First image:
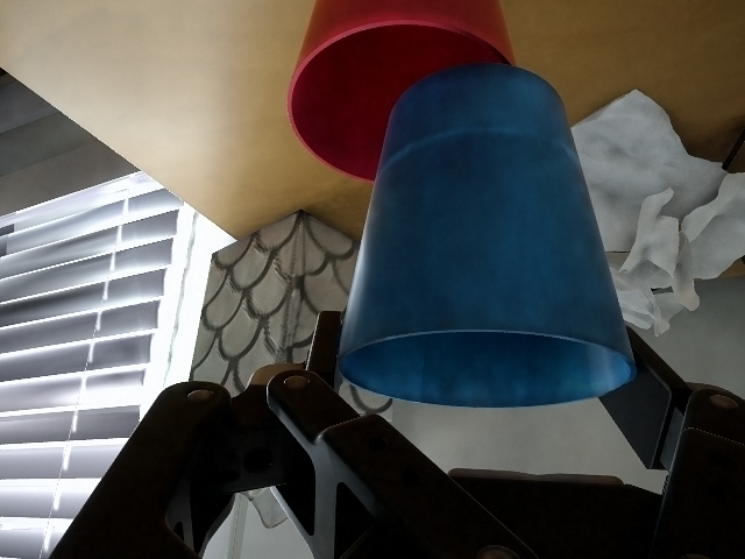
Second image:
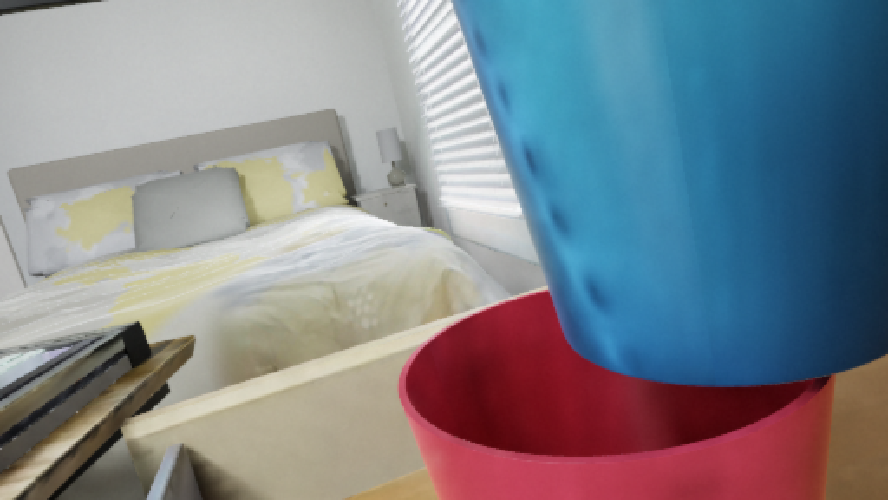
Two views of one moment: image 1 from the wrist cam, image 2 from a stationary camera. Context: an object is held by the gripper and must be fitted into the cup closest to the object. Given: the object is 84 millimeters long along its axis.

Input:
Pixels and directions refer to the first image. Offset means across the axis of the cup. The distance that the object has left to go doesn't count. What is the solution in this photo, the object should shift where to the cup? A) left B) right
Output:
A
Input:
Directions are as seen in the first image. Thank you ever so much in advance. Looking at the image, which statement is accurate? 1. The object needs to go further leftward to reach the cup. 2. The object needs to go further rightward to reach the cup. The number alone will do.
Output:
1
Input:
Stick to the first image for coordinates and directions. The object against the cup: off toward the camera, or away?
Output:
away
